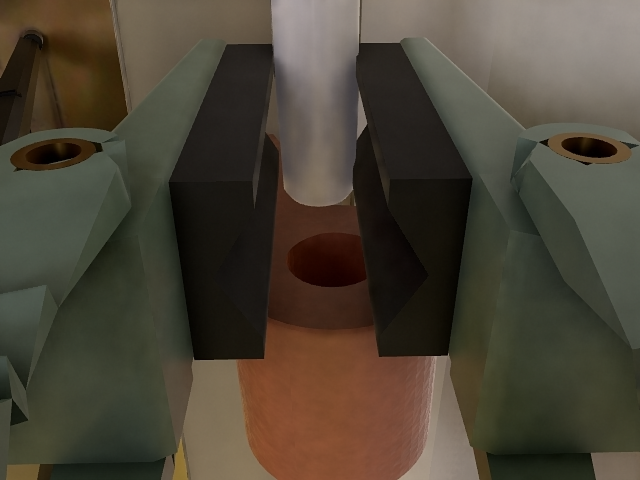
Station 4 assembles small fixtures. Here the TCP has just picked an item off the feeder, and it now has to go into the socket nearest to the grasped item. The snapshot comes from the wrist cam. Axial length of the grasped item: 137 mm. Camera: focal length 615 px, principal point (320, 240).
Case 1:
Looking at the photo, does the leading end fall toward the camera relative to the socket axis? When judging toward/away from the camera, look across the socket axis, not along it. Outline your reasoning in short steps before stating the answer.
Leading end at (319, 192), socket at (334, 258)
Gap along the axis ≈ 12.0 mm
Pushed straight in, it lands at (321, 250)
Its miss has a component of 8.2 px away from the camera
Scale that way ≈ 3.1 px/mm
Offset = 8.2 / 3.1 = 2.6 mm
So: No
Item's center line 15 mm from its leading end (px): (317, 109)
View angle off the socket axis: 55°
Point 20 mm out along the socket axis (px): (332, 156)
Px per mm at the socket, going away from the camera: 3.2
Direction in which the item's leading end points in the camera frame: [0.02, 0.84, 0.54]
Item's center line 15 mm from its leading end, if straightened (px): (316, 109)
